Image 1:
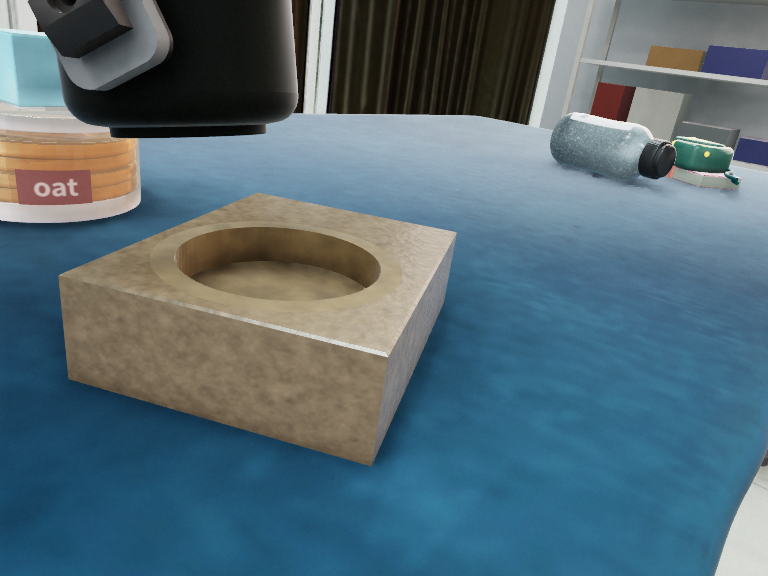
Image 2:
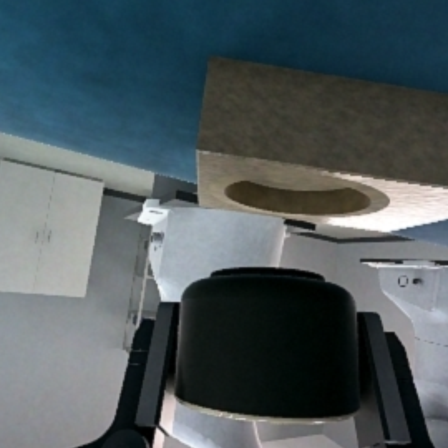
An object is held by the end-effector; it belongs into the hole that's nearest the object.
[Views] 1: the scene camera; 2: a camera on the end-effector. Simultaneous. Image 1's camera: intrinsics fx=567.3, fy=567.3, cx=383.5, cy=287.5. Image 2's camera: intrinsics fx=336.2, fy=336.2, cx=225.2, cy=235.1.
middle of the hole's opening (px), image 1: [281, 258]
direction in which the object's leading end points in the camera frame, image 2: [0.05, -0.96, 0.27]
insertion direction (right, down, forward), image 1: [-0.13, 0.91, 0.38]
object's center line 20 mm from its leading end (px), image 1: [182, 55]
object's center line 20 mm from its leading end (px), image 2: [265, 336]
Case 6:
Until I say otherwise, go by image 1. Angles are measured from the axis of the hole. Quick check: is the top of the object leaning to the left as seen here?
Yes.
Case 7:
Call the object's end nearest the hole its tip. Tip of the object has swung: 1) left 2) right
2
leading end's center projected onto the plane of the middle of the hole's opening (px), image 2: [276, 182]
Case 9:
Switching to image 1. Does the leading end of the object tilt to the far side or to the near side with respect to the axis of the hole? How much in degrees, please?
7° to the near side
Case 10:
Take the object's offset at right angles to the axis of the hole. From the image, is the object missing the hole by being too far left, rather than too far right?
Yes
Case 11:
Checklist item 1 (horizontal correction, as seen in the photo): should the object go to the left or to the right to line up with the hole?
Right
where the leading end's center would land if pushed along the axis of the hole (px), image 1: [191, 255]
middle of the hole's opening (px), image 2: [294, 200]
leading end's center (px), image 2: [266, 277]
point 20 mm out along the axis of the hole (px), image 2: [289, 245]
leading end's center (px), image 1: [191, 135]
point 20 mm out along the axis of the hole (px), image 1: [285, 194]
